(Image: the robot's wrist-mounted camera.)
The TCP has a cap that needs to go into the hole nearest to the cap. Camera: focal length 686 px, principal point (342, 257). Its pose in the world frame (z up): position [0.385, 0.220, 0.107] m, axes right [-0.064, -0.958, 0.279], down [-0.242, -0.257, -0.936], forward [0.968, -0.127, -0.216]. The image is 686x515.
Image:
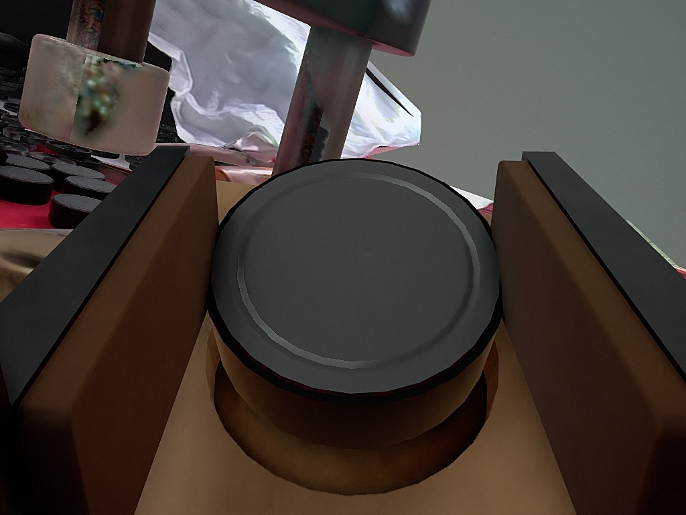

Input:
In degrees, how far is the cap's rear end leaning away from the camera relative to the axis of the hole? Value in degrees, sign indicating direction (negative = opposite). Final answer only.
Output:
-1

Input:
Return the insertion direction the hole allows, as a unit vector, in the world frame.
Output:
[0.61, -0.24, -0.75]

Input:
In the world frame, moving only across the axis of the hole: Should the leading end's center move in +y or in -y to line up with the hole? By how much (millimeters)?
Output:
0.2 mm -y

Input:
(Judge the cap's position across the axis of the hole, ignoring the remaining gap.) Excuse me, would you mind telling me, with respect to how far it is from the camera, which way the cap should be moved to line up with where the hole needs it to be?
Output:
Nearer the camera

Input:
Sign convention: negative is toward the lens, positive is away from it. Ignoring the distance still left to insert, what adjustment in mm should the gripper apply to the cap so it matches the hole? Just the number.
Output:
-1.6

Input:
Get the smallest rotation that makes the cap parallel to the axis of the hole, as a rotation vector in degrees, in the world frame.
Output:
[0, 1, 0]

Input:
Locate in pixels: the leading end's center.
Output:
(352, 326)

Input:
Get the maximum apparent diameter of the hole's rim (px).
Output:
294

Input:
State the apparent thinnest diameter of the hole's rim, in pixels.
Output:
256

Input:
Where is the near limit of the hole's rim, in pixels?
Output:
(344, 495)

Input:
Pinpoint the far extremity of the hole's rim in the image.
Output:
(358, 237)

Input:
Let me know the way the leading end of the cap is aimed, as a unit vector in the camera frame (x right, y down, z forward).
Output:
[-0.01, 0.60, 0.80]

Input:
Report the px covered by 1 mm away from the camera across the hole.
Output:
6.6

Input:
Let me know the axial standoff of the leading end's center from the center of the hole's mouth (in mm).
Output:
3.1

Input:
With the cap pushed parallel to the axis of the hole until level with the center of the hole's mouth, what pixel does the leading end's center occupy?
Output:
(352, 339)

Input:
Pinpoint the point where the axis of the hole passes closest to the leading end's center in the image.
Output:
(353, 337)

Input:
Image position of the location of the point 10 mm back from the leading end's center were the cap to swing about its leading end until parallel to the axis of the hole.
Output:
(355, 281)
